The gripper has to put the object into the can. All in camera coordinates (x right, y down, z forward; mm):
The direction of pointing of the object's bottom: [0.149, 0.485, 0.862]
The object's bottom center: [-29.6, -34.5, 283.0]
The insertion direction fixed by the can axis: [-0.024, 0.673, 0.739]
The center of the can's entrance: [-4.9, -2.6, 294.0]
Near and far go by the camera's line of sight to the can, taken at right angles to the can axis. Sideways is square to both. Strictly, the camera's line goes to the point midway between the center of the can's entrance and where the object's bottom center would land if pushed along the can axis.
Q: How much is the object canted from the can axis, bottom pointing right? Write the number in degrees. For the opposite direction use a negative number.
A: 11
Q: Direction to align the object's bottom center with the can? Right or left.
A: Right
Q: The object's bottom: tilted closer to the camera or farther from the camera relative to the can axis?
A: Farther
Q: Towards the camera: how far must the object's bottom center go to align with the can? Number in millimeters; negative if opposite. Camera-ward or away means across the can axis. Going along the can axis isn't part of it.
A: 17.7
